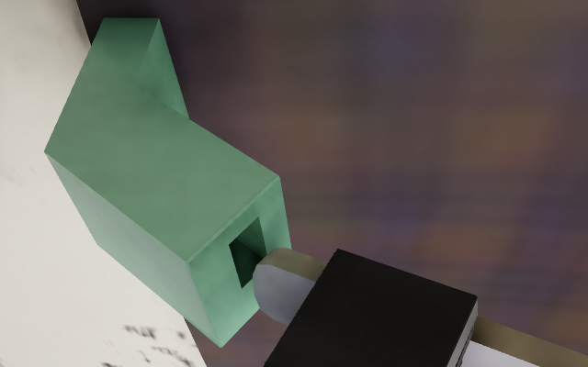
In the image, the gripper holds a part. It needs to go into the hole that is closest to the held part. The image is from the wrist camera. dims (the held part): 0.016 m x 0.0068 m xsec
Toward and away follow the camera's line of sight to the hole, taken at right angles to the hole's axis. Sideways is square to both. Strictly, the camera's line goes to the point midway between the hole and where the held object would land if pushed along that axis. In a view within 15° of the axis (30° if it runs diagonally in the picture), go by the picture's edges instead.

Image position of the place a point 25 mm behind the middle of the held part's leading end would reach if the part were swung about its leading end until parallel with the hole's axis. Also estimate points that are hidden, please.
x=348, y=340

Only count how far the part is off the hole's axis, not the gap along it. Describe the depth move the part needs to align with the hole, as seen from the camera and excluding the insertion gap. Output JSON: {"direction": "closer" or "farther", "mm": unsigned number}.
{"direction": "closer", "mm": 6.1}

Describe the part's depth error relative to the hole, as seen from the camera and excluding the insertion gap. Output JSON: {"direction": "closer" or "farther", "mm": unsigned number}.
{"direction": "farther", "mm": 6.1}

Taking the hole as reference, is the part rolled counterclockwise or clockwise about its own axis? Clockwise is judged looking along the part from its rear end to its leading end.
clockwise

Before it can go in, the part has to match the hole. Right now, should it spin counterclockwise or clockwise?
counterclockwise

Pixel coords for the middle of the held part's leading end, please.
x=261, y=277

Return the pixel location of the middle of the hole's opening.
x=249, y=253

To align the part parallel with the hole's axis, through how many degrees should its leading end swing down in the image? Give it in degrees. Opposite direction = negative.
-13

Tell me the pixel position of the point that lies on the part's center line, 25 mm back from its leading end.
x=359, y=315

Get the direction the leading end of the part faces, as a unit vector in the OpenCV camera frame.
[-0.85, -0.26, 0.46]

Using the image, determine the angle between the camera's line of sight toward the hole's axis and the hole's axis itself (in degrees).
63

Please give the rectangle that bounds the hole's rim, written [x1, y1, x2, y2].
[228, 216, 268, 289]

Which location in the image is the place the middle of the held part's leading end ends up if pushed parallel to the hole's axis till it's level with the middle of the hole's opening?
x=252, y=270
